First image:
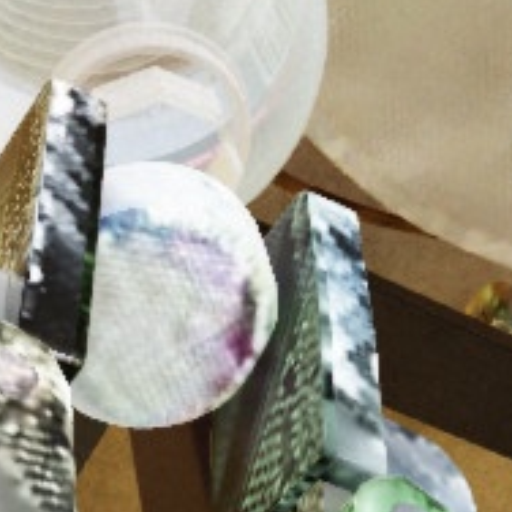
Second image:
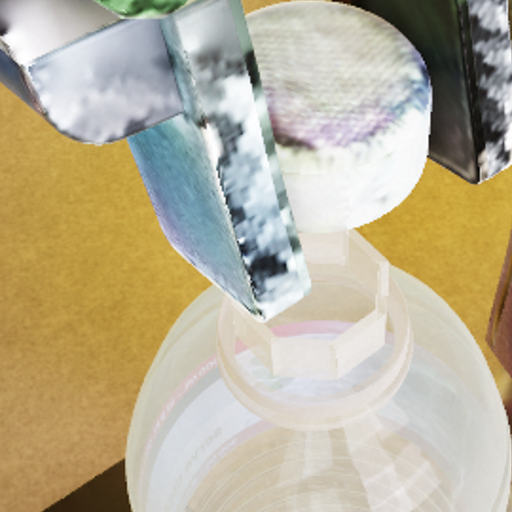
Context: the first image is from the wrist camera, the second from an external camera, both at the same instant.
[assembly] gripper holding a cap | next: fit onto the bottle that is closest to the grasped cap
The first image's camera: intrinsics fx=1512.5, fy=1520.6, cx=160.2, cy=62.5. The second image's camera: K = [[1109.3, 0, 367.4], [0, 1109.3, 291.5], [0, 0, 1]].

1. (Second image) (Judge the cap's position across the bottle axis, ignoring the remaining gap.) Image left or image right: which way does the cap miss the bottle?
Image right
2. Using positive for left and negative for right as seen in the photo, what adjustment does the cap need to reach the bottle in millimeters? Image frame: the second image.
+0.9 mm
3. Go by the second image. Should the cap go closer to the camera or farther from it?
Closer
